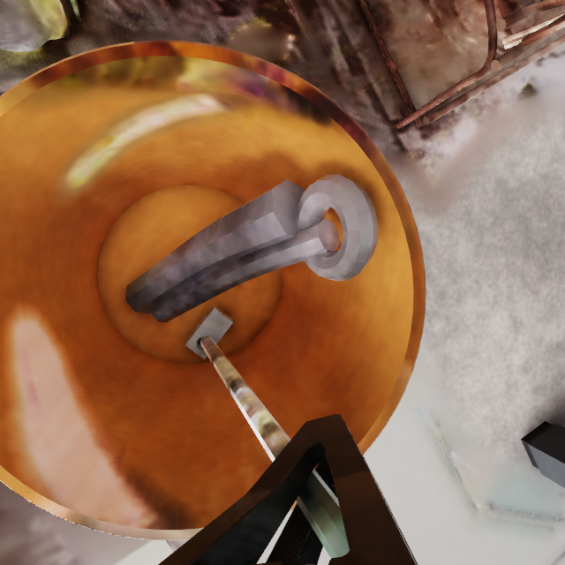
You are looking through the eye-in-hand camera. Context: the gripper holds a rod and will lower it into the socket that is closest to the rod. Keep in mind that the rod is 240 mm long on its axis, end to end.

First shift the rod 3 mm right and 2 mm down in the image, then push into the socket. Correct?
Not yet. That move goes the wrong way. Tilt the rod's back end 7 deg left, pivoting on its leading end. Shift the rod 3 mm left and 2 mm down in the image. Then guide it straight in.
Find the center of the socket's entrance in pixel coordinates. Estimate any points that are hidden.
[202, 343]
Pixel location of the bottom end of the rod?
[206, 341]
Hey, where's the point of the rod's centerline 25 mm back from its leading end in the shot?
[211, 348]
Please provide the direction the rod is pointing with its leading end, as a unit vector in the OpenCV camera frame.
[-0.35, -0.07, 0.94]
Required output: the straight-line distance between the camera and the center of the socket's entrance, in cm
32.3 cm
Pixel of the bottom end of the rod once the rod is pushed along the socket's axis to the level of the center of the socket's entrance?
[206, 341]
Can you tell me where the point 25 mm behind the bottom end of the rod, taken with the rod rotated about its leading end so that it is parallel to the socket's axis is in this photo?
[207, 347]
